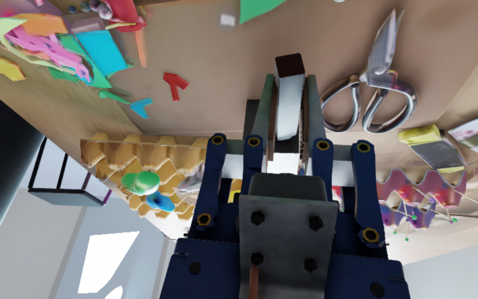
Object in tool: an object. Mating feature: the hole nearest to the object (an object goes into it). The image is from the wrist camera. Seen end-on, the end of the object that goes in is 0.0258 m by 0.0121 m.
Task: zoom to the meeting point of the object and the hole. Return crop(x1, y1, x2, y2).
crop(220, 40, 350, 170)
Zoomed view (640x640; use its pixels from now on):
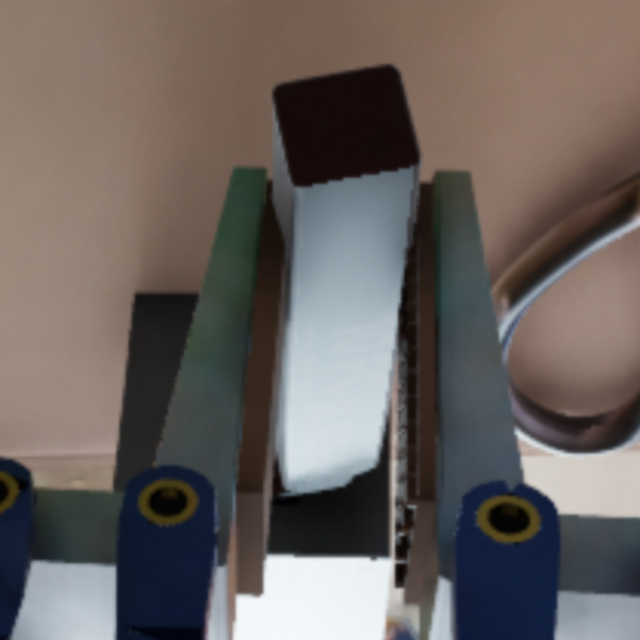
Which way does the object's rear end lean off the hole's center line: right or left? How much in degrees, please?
0°
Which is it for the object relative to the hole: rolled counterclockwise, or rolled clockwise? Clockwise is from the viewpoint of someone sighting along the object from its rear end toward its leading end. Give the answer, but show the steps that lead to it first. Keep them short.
Across its leading end, its midline runs from (267, 473) to (344, 457)
Matched to the hole, that would run from (267, 464) to (345, 466)
So it's rolled about 13° counterclockwise
Answer: Counterclockwise
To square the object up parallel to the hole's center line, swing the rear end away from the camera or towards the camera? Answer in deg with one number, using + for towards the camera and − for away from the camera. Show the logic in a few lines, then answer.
If it were straight, the object would be seen about 33° from end-on
It's seen about 16° from end-on
Its rear end leans 33 - 16 = 17° towards the camera, so its leading end points away from the camera
Answer: -17
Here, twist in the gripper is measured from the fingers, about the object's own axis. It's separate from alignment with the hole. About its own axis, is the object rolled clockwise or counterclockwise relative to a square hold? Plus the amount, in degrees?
15° counterclockwise
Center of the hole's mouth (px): (228, 471)
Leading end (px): (306, 465)
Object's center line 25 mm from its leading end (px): (308, 426)
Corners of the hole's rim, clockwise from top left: (158, 437), (303, 439), (301, 506), (151, 503)
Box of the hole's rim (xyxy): [151, 437, 303, 506]
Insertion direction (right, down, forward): [0.13, 0.50, 0.86]
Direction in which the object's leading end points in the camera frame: [0.13, 0.23, 0.96]
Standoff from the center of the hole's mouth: 3.0 mm
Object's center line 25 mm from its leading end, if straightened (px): (305, 390)
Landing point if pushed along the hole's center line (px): (306, 473)
